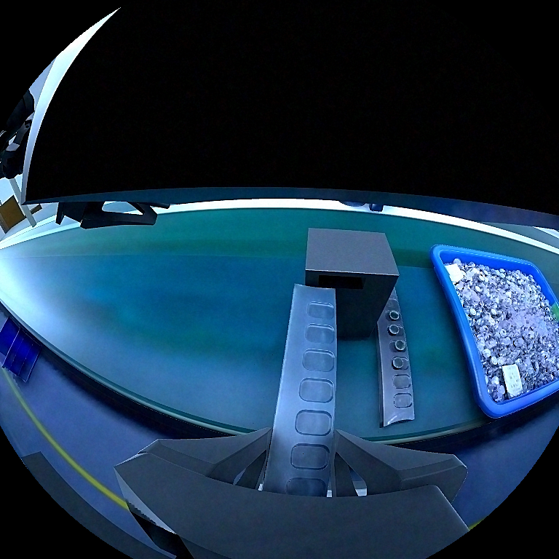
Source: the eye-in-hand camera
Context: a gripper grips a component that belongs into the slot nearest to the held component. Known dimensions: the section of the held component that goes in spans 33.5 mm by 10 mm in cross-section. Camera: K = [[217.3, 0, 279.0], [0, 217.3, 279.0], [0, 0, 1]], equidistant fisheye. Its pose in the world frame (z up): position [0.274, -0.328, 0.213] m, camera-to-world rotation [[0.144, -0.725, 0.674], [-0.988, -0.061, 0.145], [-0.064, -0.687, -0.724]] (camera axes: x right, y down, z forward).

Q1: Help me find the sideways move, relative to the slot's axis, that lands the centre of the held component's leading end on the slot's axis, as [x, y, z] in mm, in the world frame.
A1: [0.0, -21.5, 10.1]
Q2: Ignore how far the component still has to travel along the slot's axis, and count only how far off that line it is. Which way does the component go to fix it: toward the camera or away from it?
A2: Toward the camera, 8 mm.
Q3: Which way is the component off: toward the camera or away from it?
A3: Away from the camera, 8 mm.
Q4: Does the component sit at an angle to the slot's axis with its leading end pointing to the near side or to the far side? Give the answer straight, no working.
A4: Far side
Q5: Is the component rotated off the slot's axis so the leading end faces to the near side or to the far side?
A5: Far side
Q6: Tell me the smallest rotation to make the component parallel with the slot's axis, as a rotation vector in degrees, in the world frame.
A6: [0, -2, 0]
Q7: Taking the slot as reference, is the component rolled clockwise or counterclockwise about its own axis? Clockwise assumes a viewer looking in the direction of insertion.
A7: Clockwise
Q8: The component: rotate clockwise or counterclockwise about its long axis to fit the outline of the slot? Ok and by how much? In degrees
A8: 6° counterclockwise
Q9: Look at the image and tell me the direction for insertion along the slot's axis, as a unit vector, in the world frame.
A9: [1.00, 0.00, 0.00]
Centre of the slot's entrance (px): (341, 282)
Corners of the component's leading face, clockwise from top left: (294, 282), (335, 288), (332, 296), (293, 291)
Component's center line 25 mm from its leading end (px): (312, 314)
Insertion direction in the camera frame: [0.14, -0.72, 0.67]
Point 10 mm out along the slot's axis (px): (342, 292)
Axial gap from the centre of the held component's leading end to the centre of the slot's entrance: 1 mm
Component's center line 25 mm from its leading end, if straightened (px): (312, 315)
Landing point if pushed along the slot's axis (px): (314, 289)
